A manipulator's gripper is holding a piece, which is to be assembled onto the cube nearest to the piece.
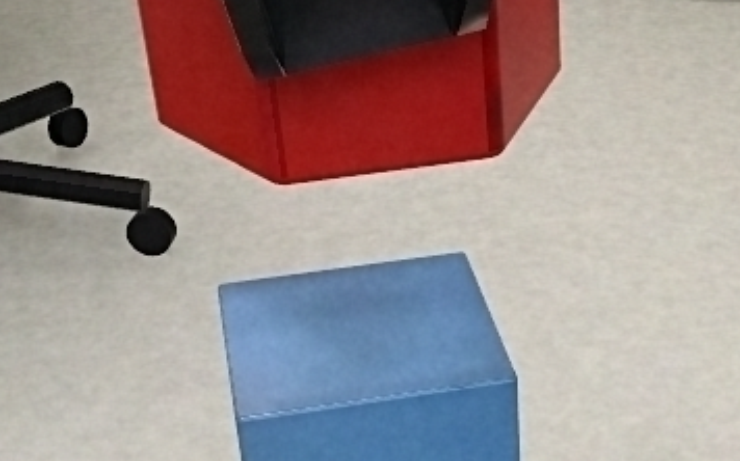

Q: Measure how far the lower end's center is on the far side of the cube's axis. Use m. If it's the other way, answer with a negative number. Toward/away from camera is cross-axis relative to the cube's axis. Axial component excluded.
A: +0.0078
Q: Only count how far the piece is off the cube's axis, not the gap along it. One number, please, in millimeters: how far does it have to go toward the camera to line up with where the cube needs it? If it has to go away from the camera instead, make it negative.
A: +7.8 mm
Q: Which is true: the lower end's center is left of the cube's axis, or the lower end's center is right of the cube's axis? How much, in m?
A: Right, 0.0029 m
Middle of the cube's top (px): (359, 327)
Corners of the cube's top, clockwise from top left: (214, 282), (466, 248), (521, 377), (233, 420)
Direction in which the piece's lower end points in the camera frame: [0.05, 0.85, 0.53]
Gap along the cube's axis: 0.0245 m
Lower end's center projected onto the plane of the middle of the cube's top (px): (381, 291)
